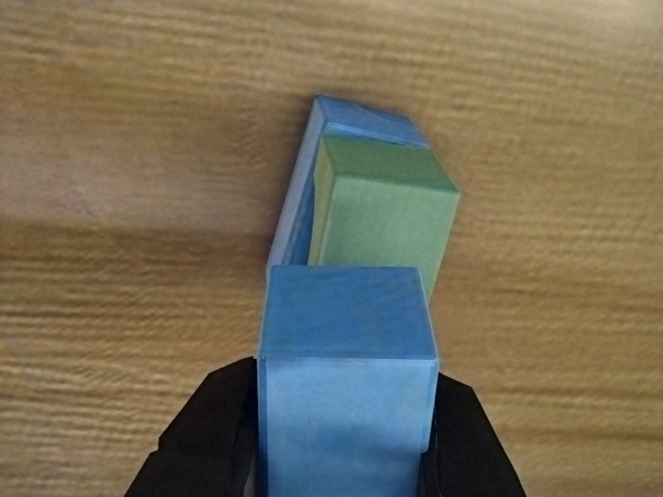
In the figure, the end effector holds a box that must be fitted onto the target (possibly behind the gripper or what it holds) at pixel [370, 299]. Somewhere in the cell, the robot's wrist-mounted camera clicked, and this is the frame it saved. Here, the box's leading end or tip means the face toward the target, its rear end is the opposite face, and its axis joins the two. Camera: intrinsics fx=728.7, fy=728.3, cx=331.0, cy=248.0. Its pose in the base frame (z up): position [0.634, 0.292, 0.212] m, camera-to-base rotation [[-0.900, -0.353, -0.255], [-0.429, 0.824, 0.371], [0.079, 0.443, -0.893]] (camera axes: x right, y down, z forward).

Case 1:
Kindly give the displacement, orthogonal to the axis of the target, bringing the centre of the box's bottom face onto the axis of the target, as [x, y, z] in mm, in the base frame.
[-7.5, -7.8, 0.0]
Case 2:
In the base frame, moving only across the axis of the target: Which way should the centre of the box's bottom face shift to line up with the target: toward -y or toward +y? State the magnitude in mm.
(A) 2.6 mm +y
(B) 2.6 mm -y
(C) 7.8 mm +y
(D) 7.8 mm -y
D
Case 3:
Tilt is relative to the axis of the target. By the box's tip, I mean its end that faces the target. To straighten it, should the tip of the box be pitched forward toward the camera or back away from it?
The tip should be pitched back away from the camera.
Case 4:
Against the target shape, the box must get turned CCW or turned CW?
CW
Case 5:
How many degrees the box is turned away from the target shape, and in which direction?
10° counterclockwise
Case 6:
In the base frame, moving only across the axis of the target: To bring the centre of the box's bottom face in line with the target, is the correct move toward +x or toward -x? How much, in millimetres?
7.5 mm -x
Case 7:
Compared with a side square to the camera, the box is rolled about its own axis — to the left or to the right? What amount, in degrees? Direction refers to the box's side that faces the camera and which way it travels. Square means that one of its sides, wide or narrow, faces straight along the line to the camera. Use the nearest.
0°
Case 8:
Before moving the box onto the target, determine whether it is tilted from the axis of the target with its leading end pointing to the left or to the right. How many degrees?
7° right
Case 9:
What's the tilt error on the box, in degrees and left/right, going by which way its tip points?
7° right
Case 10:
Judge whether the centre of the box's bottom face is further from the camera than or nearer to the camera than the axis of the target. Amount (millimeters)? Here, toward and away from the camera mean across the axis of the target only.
2.0 mm further
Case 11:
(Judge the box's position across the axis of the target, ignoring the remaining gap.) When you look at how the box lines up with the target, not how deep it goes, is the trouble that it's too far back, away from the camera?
Yes
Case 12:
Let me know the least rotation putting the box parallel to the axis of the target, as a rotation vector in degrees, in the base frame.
[6, -5, 0]
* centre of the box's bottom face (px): [339, 383]
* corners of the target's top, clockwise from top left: [334, 172], [464, 193], [401, 406], [287, 394]
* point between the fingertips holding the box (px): [342, 409]
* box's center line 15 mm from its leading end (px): [337, 433]
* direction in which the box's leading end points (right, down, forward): [0.04, -0.49, 0.87]
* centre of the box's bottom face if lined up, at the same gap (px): [387, 366]
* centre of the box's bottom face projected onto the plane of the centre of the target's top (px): [329, 314]
